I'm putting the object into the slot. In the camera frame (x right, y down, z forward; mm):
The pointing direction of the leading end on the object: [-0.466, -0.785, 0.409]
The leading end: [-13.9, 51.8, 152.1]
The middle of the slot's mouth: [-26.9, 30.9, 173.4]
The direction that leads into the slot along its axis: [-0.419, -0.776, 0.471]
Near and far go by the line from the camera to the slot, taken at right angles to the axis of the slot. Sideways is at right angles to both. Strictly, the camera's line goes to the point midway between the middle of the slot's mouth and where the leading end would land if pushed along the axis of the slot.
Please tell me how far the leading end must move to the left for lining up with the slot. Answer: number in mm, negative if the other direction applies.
-0.2
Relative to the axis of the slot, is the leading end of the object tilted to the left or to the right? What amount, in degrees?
left, 3°
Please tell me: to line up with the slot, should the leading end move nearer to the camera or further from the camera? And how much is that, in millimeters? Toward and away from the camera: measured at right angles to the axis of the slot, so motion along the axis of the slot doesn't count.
further, 7.4 mm
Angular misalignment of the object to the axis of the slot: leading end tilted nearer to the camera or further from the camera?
nearer
